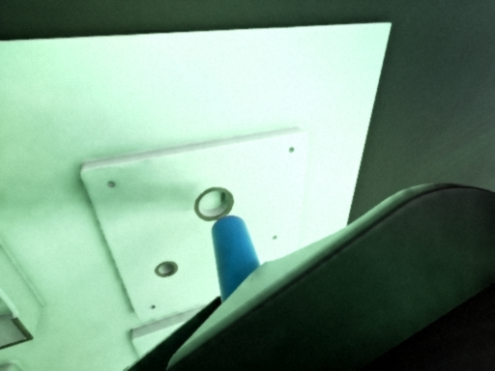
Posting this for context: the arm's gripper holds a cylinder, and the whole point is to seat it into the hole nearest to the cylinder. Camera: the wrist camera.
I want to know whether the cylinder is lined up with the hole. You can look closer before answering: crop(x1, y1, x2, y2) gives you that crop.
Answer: crop(150, 110, 340, 300)
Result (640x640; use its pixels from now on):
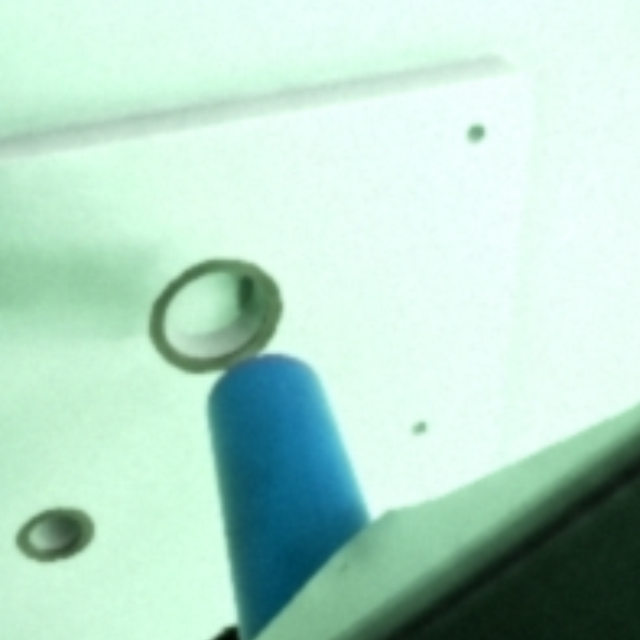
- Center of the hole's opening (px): (217, 317)
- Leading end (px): (266, 403)
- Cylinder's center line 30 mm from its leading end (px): (307, 563)
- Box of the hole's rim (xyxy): [163, 271, 268, 361]
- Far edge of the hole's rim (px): (234, 354)
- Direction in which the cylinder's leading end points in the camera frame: [-0.20, -0.42, 0.89]
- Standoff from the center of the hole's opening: 28 mm
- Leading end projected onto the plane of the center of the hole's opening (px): (212, 291)
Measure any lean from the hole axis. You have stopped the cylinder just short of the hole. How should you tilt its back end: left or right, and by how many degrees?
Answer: Right, 6°
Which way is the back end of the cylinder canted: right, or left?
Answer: It's canted left.
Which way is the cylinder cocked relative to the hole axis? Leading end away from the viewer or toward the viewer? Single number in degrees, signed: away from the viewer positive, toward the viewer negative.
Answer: 9
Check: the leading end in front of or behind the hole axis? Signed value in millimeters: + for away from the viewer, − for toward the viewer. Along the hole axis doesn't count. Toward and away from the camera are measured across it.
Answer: -5
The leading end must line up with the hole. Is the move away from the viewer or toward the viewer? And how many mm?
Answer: Away, 5 mm
